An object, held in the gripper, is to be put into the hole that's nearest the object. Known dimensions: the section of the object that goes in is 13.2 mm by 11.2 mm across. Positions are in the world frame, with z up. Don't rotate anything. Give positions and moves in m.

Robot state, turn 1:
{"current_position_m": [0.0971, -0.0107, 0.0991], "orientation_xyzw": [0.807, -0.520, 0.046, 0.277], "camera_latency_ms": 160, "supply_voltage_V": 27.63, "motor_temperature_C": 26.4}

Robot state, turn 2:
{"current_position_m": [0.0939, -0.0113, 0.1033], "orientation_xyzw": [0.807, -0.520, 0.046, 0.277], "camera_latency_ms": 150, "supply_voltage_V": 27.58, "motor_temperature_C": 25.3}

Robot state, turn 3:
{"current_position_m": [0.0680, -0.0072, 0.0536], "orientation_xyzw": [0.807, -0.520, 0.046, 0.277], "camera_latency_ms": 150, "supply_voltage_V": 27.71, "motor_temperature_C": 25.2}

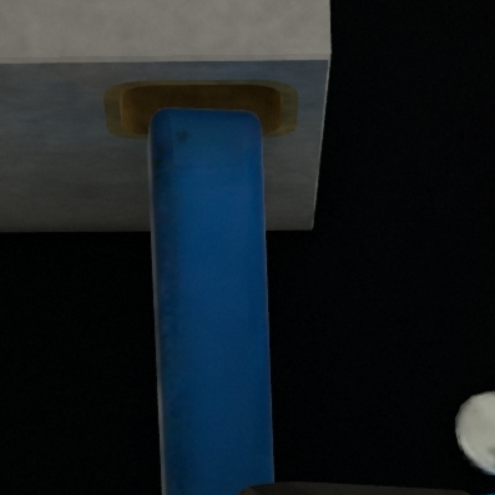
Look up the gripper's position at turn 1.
[0.0971, -0.0107, 0.0991]
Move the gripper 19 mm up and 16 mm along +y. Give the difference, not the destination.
[0.0000, 0.0160, 0.0190]
